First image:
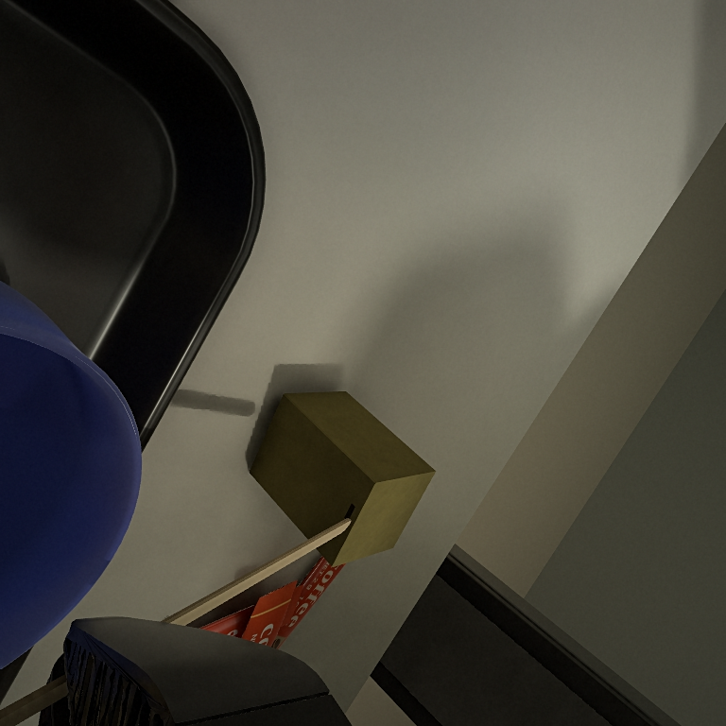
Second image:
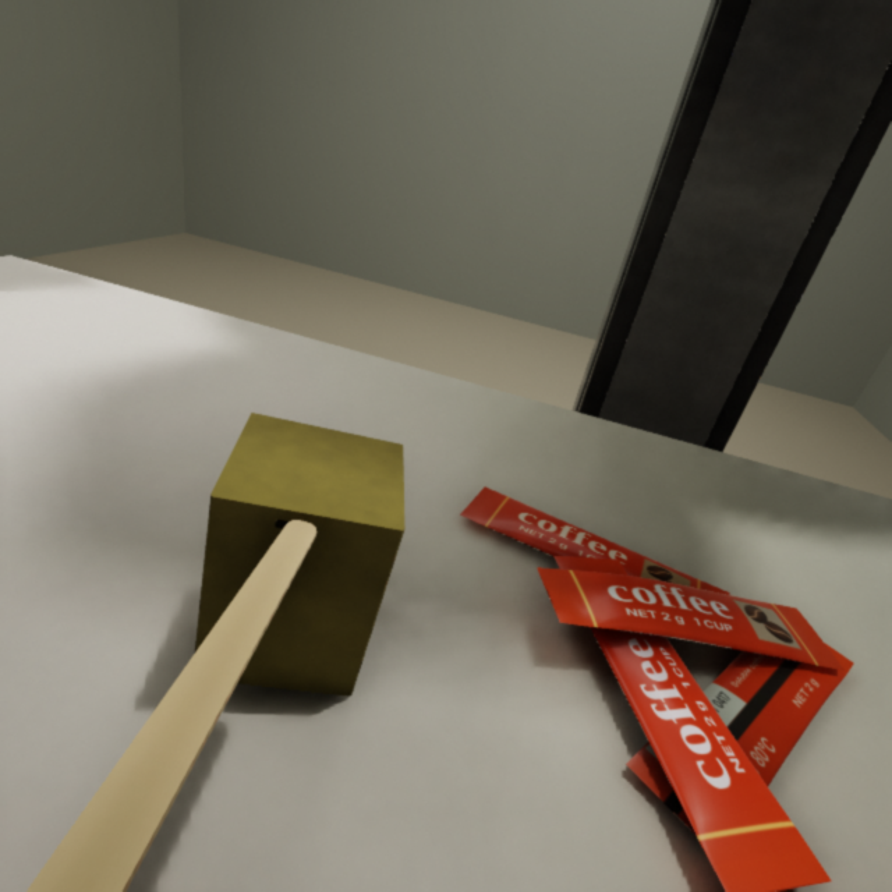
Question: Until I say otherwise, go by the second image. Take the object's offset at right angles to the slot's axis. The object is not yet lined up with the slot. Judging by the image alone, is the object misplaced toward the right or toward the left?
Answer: Toward the right

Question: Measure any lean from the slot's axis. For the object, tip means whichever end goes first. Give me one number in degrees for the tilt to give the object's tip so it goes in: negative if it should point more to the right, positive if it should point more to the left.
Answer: +8°

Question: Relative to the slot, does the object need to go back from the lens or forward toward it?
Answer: Back from the lens, 2.7 mm.

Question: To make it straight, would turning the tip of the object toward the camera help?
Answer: Yes

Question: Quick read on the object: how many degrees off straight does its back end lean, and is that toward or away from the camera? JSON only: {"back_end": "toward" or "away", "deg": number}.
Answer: {"back_end": "toward", "deg": 16}

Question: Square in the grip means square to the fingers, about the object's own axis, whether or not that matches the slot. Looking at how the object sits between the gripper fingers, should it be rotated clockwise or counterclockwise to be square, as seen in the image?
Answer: Counterclockwise

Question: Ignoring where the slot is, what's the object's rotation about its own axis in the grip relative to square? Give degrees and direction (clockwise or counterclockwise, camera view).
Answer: 9° clockwise
